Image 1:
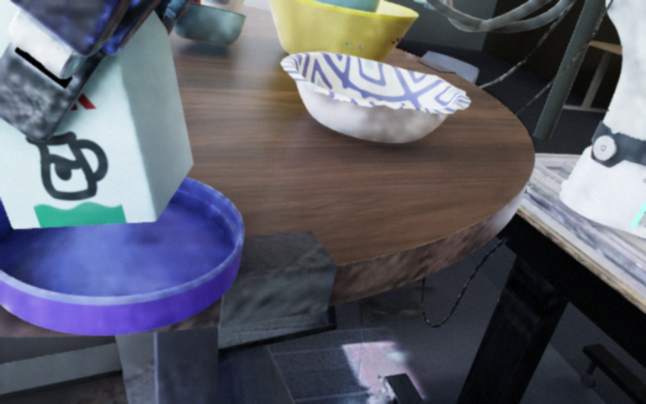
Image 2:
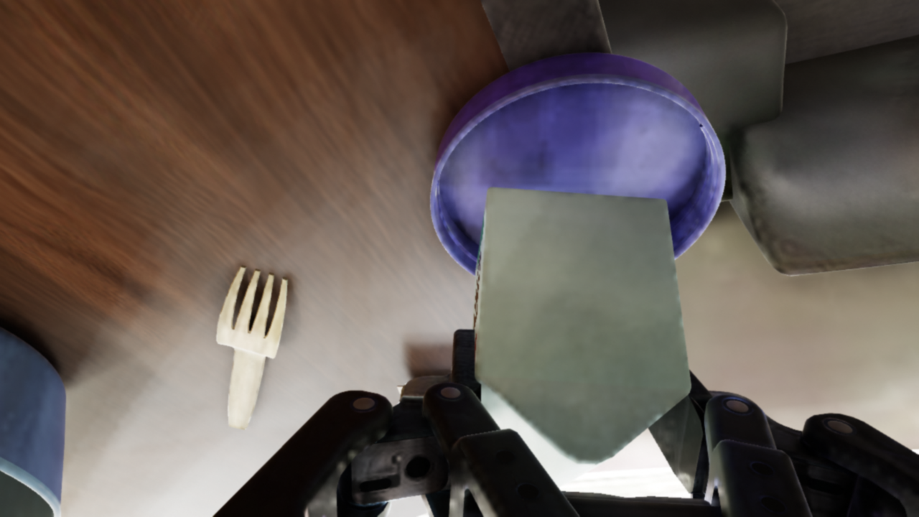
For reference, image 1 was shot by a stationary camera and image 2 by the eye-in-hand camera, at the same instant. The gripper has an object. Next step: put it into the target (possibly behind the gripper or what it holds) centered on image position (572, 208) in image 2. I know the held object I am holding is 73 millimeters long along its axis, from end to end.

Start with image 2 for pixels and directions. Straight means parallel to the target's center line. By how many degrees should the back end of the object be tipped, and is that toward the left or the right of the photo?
5°, toward the right.

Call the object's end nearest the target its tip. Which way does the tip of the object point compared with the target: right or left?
Right

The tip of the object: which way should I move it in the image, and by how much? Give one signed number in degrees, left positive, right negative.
5°

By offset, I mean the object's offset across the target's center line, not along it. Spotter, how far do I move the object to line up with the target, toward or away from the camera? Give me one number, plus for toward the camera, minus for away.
+3.3 mm

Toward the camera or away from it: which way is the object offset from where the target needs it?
Away

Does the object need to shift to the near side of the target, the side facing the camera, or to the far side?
near

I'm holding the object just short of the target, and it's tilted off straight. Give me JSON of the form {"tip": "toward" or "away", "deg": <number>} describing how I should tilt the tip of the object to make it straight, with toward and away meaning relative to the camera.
{"tip": "away", "deg": 14}

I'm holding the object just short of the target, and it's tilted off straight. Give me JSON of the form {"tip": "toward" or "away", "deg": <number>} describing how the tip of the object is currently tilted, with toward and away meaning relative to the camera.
{"tip": "toward", "deg": 14}

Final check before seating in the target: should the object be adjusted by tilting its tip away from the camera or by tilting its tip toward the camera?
It should be adjusted by tilting its tip 14° away from the camera.

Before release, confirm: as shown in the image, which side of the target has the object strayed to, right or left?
Left
